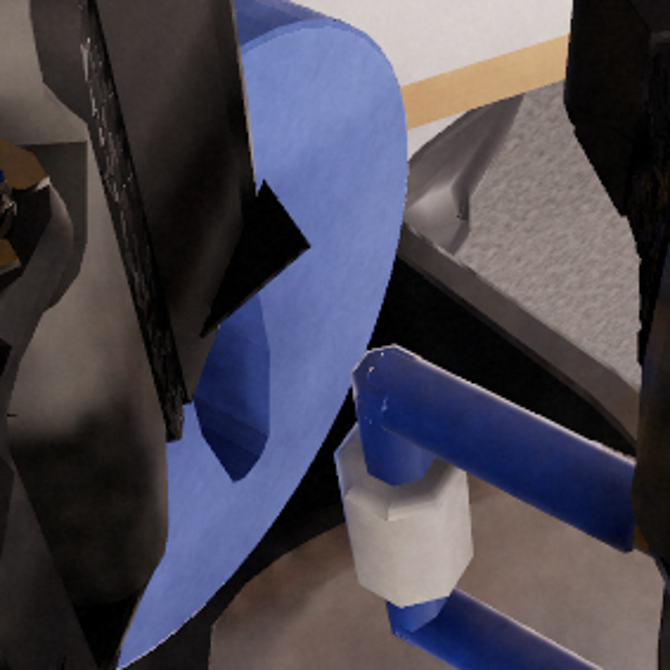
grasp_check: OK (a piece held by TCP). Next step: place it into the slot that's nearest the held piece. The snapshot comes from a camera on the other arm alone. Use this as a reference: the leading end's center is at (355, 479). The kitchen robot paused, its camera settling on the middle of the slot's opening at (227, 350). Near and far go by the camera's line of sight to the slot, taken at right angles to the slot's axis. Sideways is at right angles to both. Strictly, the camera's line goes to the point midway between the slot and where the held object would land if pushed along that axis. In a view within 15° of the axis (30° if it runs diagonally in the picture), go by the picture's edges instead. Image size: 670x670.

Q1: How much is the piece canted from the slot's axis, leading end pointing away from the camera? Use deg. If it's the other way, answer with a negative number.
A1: 0
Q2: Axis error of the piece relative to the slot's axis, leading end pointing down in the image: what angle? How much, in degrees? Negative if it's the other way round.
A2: 0
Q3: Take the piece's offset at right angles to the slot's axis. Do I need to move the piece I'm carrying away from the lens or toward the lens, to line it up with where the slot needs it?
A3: I need to move it away from the lens.
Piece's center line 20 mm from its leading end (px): (468, 540)
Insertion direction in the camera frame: [-0.83, -0.30, 0.47]
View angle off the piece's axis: 69°
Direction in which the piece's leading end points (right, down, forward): [-0.83, -0.29, 0.47]
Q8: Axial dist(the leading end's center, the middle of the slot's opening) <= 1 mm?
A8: No
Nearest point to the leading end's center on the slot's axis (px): (403, 442)
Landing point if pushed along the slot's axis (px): (173, 379)
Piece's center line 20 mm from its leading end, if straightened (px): (468, 541)
